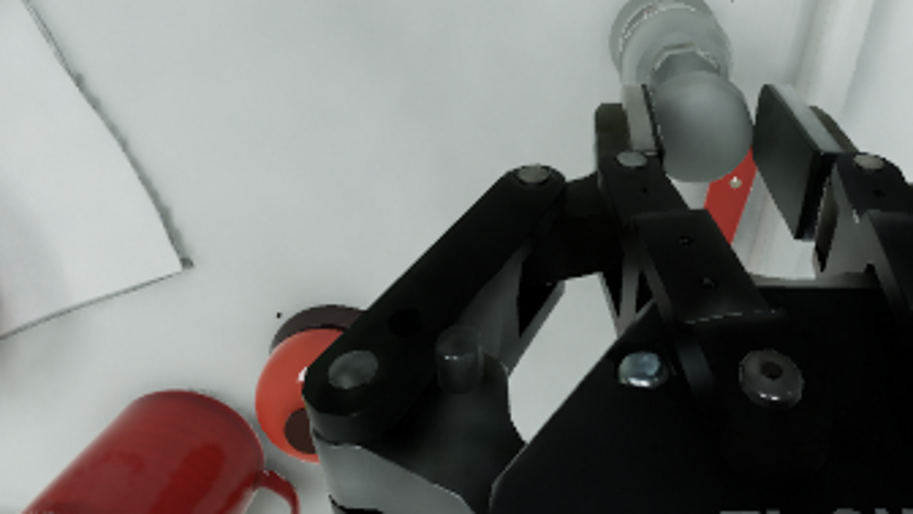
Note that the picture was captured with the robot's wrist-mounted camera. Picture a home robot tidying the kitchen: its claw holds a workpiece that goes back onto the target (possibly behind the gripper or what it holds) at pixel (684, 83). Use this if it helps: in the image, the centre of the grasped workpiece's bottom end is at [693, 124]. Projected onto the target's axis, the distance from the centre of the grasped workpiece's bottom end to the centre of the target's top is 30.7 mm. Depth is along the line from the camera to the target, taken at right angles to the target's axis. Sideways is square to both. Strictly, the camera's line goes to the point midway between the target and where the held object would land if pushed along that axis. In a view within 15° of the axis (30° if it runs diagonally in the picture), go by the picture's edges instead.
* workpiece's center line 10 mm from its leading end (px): [701, 139]
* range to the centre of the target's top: 20.7 cm
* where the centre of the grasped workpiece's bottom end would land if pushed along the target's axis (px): [680, 93]
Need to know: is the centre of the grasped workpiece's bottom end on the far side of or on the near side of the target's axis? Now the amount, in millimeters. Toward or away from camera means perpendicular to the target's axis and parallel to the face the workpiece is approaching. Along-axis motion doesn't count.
2.4 mm to the far side
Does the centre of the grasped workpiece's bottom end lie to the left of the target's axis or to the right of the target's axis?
left
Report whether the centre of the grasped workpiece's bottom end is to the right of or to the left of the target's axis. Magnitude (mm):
2.6 mm left
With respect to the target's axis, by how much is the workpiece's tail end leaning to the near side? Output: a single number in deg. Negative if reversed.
-6
